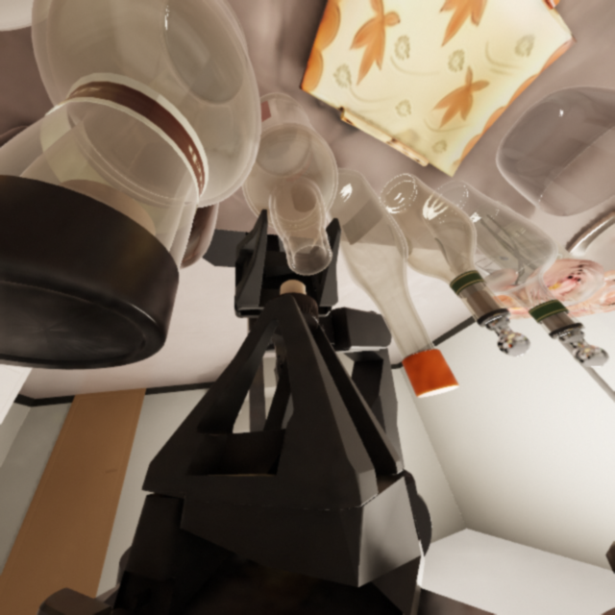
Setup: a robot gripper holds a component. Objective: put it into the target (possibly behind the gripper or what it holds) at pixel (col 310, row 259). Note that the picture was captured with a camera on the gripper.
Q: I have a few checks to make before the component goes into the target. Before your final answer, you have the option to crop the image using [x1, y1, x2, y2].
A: [210, 190, 350, 330]
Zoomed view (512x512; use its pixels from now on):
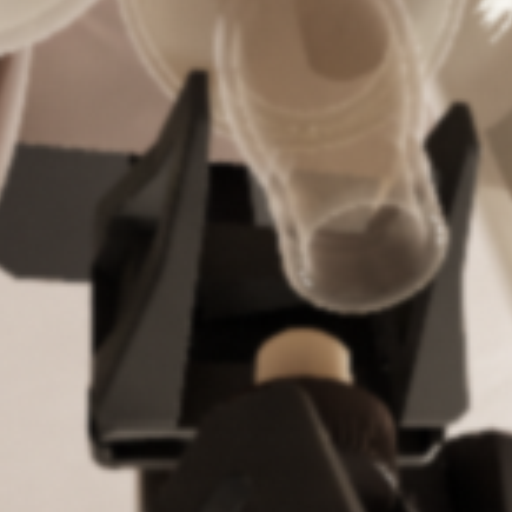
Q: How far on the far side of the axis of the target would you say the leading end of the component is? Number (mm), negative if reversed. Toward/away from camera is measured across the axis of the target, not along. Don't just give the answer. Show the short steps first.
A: Leading end at (303, 357), target at (367, 255)
Gap along the axis ≈ 19.9 mm
Pushed straight in, it lands at (288, 273)
Its miss has a component of 0.8 px farther from the camera
Scale that way ≈ 4.04 px/mm
Offset = 0.8 / 4.04 = 0.2 mm
=> 0.2
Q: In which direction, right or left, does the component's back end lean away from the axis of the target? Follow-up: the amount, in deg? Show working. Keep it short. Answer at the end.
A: Leading end at (303, 357)
10 mm back along its center line: (303, 405)
If it were straight, that would be at (311, 405)
The difference has a component of 7.7 px left
At about 6.25 px/mm, that's 7.7 / 6.25 = 1.2 mm
Its back end leans asin(1.2 / 10) = 7° that way, so its leading end points right
=> Left, 7°
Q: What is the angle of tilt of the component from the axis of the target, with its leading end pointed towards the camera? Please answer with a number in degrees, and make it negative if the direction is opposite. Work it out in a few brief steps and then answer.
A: If it were straight, the component would be seen about 51° from end-on
It's seen about 49° from end-on
Its back end leans 51 - 49 = 2° closer to the camera, so its leading end points farther from the camera
=> -2
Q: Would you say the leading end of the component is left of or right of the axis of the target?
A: Left
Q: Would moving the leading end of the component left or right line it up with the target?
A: Right
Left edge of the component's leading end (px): (258, 362)
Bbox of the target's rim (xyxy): [304, 204, 429, 300]
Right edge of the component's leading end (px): (348, 352)
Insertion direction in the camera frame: [-0.17, -0.82, 0.55]
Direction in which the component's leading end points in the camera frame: [-0.04, -0.82, 0.58]
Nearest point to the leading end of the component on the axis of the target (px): (388, 338)
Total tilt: 7°
